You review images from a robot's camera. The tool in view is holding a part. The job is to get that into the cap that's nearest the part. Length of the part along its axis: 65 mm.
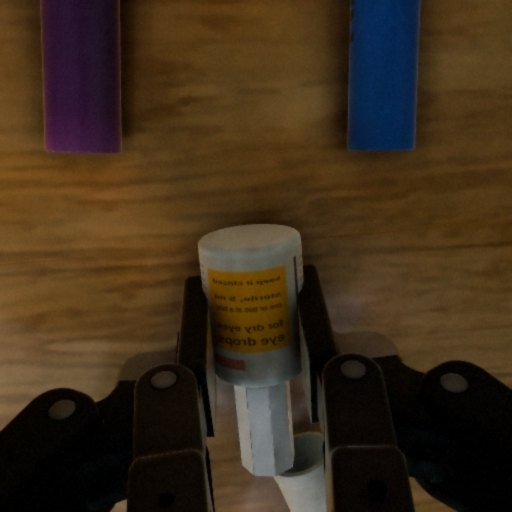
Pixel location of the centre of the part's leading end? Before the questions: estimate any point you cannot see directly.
(268, 459)
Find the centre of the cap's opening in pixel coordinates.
(300, 452)
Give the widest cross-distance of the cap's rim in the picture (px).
56
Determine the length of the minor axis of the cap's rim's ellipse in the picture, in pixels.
34
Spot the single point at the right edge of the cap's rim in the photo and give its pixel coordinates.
(326, 441)
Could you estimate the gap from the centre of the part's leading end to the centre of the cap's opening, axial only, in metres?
0.0045
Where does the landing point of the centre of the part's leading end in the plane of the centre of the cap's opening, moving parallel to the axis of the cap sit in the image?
(273, 472)
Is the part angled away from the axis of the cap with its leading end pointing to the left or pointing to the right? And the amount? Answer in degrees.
15° left
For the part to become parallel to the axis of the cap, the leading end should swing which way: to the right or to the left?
right
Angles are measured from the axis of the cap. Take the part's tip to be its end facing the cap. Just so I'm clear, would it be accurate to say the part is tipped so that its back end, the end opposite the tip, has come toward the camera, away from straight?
Yes
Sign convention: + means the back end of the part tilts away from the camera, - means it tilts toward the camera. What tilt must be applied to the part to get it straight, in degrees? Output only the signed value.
+3
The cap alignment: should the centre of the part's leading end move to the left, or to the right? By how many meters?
0.0090 m right
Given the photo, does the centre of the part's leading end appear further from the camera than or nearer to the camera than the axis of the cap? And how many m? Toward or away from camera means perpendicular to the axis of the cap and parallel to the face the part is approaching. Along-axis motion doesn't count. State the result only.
0.0036 m nearer
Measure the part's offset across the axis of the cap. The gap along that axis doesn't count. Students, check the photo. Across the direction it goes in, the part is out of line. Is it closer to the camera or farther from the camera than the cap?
Closer
